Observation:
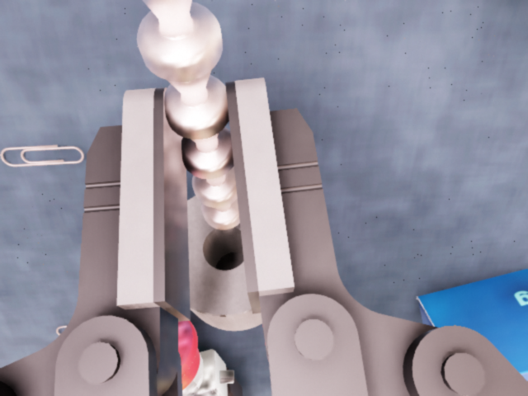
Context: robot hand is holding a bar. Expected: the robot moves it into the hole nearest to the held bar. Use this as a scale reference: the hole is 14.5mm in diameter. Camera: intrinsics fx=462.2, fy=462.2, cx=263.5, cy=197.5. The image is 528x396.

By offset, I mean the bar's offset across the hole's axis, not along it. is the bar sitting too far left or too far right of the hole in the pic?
too far right
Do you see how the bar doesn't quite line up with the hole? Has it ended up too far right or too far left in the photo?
It's ended up too far right.
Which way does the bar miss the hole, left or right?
right
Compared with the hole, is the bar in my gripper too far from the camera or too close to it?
It's too far from the camera.
